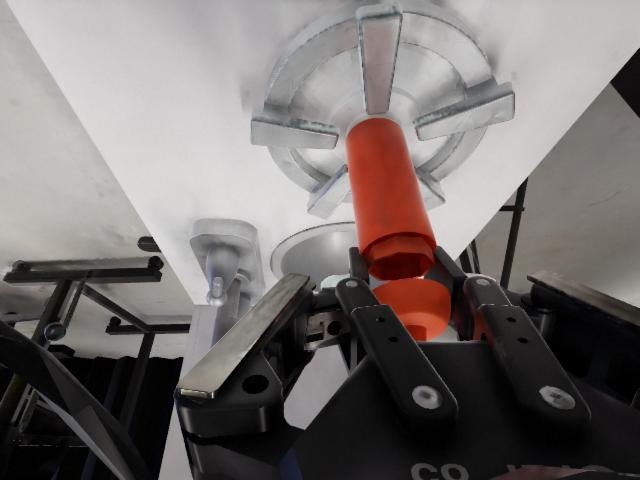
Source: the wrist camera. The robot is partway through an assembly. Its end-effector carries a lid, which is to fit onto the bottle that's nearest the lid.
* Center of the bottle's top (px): (400, 268)
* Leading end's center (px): (405, 301)
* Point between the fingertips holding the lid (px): (393, 263)
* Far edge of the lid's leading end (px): (408, 320)
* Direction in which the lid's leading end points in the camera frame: [0.02, -0.77, 0.64]
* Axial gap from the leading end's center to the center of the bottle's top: 15.6 mm
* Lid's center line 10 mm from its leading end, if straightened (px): (409, 324)
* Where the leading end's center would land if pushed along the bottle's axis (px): (400, 268)
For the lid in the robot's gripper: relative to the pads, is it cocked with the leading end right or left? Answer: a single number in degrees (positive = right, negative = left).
1
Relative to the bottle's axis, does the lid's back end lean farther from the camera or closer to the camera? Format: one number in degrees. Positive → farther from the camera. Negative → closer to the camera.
-7
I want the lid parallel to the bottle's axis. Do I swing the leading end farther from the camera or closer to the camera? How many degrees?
7 degrees closer
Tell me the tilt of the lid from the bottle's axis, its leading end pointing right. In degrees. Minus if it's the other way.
-1
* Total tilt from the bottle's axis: 8 degrees
